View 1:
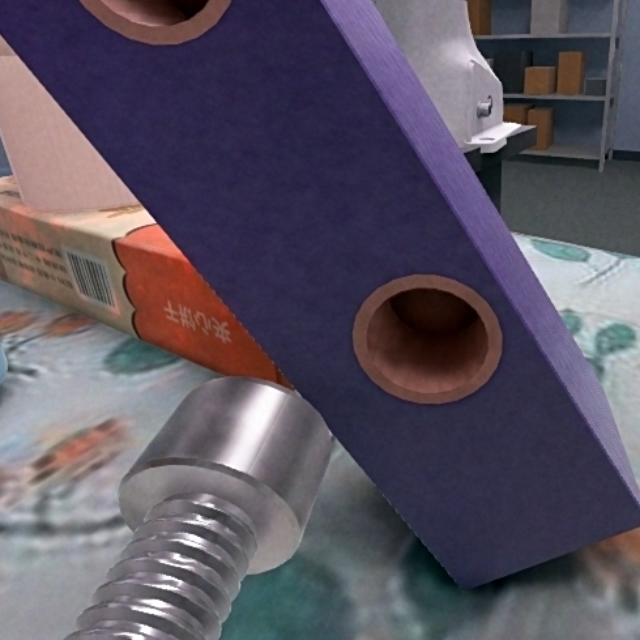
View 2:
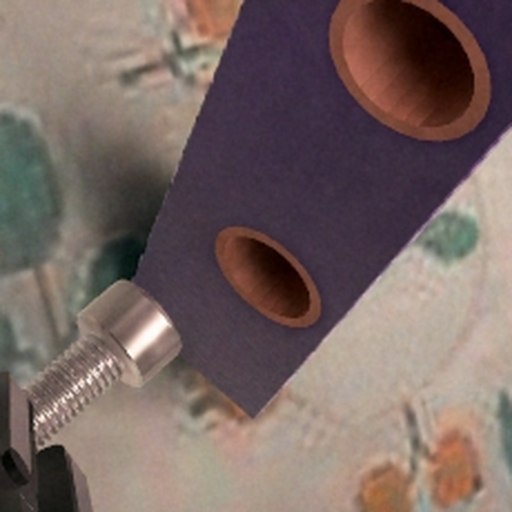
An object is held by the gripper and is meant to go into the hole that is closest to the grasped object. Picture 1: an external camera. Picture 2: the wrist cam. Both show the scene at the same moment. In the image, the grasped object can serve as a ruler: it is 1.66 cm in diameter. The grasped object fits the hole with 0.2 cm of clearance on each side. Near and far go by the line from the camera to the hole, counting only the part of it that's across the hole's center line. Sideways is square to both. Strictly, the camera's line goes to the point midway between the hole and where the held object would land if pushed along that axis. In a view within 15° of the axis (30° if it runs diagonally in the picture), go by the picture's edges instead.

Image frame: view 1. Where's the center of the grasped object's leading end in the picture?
[258, 430]

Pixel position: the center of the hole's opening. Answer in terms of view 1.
[427, 342]

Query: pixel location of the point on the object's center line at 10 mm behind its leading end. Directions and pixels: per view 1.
[208, 521]

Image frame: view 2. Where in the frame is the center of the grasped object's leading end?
[150, 315]

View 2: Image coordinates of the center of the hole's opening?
[266, 278]

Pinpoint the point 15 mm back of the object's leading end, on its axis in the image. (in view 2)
[87, 369]

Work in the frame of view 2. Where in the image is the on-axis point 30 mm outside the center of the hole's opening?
[168, 380]

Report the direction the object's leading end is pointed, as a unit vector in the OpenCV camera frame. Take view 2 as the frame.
[0.74, -0.62, 0.27]

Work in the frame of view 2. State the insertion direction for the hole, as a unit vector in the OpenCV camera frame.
[0.67, -0.65, 0.37]

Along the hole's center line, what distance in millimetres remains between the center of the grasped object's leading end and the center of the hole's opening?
28.8 mm

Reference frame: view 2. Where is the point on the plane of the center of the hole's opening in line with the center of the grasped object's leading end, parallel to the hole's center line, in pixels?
[250, 214]

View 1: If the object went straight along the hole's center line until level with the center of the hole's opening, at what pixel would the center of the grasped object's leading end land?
[335, 301]

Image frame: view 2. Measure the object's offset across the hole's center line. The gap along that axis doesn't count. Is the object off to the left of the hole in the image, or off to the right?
It's off to the left.

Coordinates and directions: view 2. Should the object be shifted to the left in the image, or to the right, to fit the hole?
It should be shifted to the right.

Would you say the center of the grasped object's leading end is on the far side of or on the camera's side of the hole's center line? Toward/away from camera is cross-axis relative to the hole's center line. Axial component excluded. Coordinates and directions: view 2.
camera's side

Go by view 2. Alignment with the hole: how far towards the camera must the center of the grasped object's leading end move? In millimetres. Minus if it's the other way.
-13.0

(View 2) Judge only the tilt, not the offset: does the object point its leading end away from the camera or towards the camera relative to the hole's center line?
towards

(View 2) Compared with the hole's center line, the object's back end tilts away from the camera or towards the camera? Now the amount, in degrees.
6° away

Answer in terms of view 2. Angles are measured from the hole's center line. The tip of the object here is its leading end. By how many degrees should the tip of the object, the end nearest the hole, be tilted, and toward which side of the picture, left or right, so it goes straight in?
4° to the left

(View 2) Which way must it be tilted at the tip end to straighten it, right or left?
left

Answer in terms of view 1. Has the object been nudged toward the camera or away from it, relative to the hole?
Toward it

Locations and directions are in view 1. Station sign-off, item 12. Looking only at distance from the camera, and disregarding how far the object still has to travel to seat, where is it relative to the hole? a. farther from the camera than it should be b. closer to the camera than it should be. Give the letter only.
b
